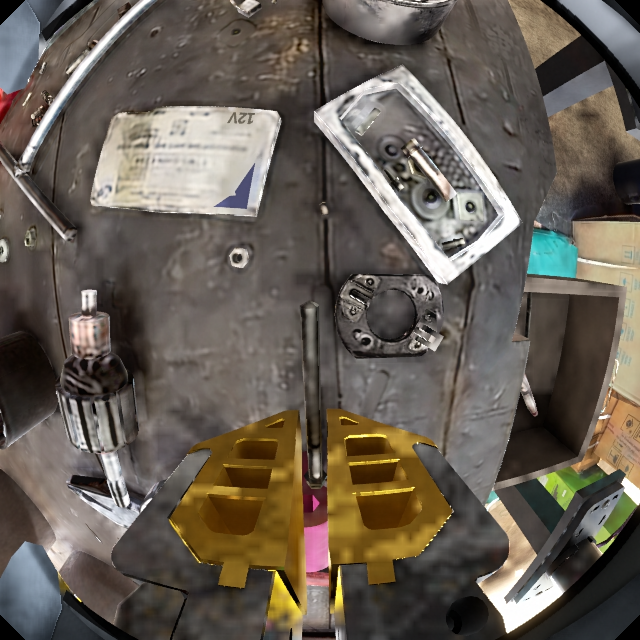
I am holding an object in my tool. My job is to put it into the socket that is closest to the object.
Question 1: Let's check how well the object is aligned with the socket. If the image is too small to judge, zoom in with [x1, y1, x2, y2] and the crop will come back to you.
[240, 410, 370, 540]
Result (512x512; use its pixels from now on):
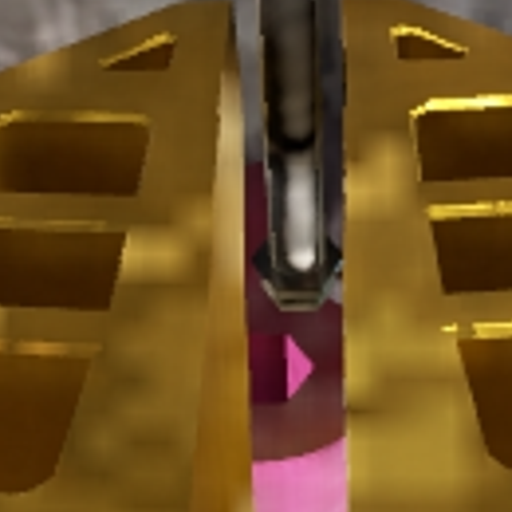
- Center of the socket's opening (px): [257, 367]
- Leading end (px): [299, 285]
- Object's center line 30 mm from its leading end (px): [289, 62]
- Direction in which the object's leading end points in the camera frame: [0.02, 0.93, 0.37]
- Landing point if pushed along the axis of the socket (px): [301, 355]

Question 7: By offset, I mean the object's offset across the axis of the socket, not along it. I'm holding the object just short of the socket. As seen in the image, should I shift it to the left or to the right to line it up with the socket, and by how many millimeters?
To the left, 4.5 mm

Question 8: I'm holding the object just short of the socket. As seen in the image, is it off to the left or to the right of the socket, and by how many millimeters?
To the right, 4.5 mm

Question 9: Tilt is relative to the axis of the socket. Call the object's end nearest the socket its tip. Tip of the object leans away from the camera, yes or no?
Yes

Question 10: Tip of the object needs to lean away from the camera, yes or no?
No

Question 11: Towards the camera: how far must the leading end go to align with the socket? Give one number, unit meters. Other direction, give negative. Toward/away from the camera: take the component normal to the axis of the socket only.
0.0015

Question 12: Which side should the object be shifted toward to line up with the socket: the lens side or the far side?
the lens side

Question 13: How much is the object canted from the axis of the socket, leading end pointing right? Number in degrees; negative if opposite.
0.8
